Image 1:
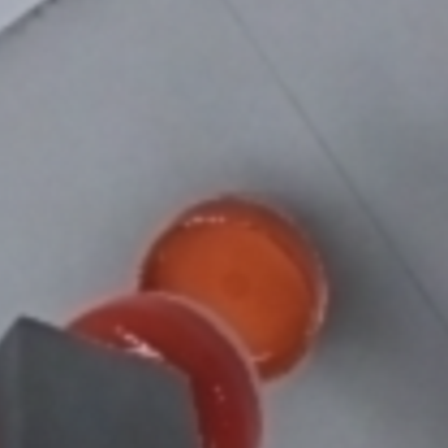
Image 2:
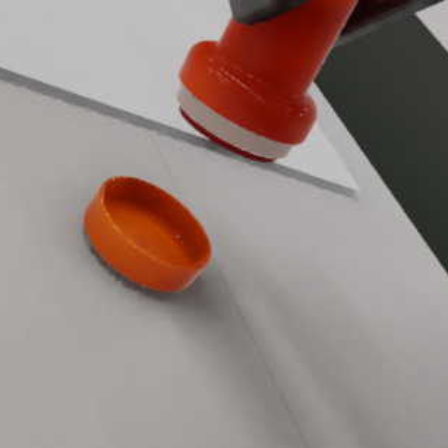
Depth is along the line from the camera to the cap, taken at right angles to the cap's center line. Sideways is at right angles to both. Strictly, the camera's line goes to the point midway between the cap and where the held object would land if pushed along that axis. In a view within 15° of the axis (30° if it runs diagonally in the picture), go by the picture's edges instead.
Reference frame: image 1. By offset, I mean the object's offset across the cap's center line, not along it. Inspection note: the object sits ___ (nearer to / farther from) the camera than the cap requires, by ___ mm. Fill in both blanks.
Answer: Nearer to, 2.0 mm
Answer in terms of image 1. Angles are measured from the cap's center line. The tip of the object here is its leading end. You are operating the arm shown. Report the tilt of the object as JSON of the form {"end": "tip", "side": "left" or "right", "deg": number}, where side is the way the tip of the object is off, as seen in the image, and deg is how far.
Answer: {"end": "tip", "side": "right", "deg": 10}
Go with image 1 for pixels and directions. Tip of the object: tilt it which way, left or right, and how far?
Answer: 10° to the left
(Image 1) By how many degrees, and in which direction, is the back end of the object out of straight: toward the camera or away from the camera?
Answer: 2°, toward the camera
